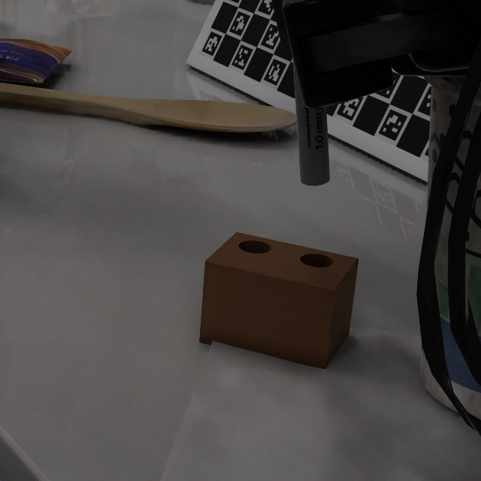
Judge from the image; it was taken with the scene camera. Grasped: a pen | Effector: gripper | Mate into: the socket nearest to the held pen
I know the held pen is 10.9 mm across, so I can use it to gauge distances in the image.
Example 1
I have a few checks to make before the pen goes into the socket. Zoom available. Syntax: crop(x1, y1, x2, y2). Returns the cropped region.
crop(180, 60, 450, 330)
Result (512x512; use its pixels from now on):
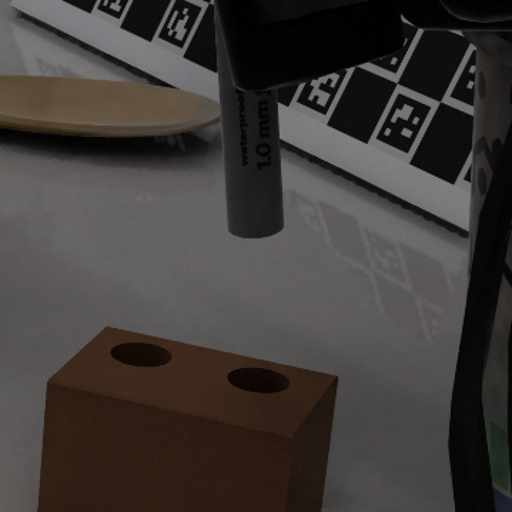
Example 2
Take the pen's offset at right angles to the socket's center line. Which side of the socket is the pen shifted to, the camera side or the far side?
The far side, 1.8 mm.
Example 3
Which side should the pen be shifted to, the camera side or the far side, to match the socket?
The camera side, 1.8 mm.
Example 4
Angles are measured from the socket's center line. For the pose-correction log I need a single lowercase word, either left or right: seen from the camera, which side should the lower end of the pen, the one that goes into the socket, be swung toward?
left
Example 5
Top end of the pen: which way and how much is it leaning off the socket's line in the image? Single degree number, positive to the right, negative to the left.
-8.6°
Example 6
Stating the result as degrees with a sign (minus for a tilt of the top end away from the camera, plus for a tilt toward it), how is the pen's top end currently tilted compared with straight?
+6.9°
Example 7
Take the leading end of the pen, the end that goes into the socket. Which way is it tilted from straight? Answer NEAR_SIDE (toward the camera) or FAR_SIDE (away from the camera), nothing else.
FAR_SIDE
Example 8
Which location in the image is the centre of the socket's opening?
(258, 380)
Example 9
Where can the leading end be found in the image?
(255, 226)
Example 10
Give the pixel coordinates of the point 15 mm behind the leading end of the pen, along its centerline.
(251, 154)
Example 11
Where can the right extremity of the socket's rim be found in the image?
(290, 383)
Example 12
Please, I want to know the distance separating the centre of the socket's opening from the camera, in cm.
42.0 cm
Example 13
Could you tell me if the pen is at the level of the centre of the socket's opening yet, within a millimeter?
No
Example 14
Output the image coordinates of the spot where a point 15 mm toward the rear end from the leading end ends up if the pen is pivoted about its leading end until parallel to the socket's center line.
(263, 151)
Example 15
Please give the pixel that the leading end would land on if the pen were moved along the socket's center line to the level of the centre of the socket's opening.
(239, 374)
